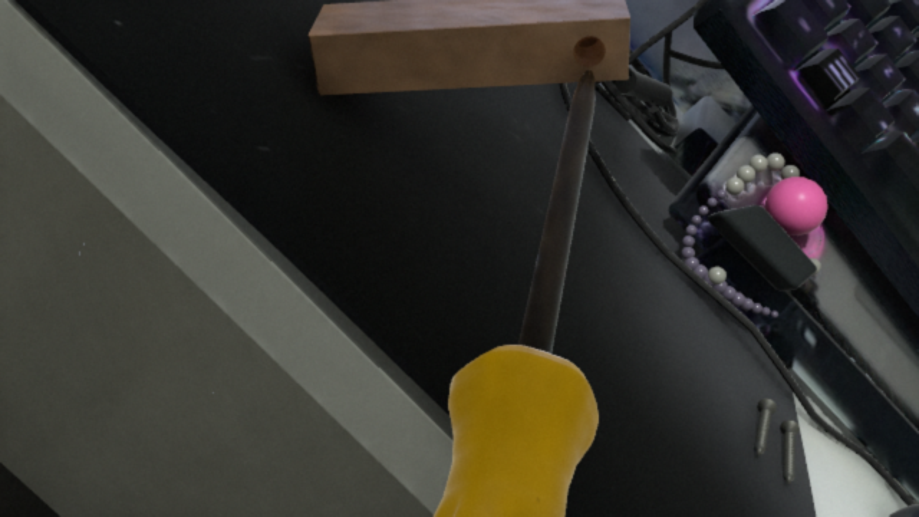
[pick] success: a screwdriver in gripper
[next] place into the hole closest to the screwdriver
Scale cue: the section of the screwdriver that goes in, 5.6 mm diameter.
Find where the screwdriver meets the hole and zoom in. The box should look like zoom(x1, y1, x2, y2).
zoom(510, 0, 660, 150)
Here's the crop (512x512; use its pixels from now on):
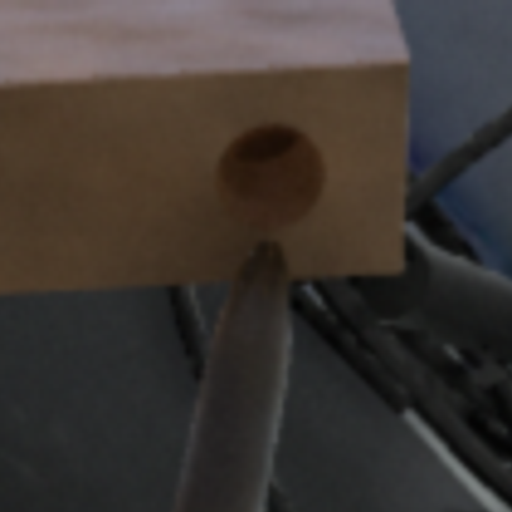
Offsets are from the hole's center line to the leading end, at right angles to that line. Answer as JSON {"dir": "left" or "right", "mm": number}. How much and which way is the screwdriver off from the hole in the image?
{"dir": "left", "mm": 0.9}
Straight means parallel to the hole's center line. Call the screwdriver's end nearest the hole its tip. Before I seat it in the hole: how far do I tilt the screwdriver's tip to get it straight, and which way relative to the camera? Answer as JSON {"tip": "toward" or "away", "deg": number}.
{"tip": "away", "deg": 4}
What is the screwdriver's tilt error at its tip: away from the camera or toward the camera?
The tip is off by 4° toward the camera.
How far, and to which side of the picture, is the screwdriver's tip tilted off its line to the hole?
10° to the right
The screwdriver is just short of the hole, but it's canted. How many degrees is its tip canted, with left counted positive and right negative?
-10°
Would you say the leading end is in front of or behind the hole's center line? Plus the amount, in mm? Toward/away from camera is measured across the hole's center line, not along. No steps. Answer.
Behind, 5.3 mm
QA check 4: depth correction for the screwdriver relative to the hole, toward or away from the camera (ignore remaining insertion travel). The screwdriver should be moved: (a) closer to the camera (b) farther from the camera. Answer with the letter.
a
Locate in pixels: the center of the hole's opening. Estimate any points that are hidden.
(270, 177)
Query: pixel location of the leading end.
(270, 247)
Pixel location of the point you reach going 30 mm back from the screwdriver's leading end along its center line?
(228, 456)
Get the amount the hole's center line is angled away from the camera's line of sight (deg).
22 degrees
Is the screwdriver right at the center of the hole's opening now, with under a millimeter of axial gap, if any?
Yes
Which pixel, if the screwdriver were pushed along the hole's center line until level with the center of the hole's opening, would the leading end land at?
(269, 244)
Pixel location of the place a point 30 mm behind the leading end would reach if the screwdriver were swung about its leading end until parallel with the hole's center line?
(301, 421)
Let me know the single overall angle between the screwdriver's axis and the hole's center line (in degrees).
11 degrees
